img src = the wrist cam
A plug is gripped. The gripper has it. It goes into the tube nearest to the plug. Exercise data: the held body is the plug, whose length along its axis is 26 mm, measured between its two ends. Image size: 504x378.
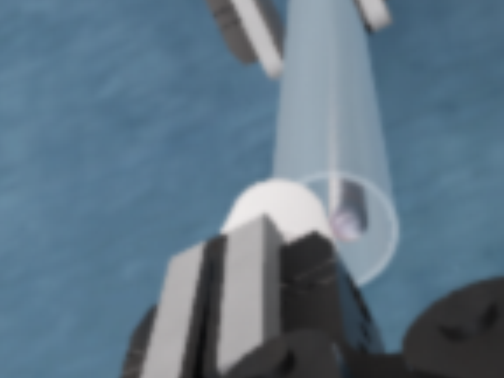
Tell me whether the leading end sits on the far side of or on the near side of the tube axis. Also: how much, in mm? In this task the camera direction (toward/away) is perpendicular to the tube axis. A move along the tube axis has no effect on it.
2.4 mm to the near side
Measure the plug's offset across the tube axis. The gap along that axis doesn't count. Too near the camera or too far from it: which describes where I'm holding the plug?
Too near the camera.
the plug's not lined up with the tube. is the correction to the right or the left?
to the right
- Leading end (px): (278, 224)
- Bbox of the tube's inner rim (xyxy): [274, 179, 390, 286]
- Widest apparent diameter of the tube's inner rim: 116 px
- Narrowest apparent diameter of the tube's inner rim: 106 px
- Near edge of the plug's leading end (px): (278, 178)
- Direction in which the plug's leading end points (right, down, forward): [0.01, -0.49, 0.87]
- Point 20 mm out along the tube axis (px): (335, 292)
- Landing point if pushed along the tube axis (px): (279, 220)
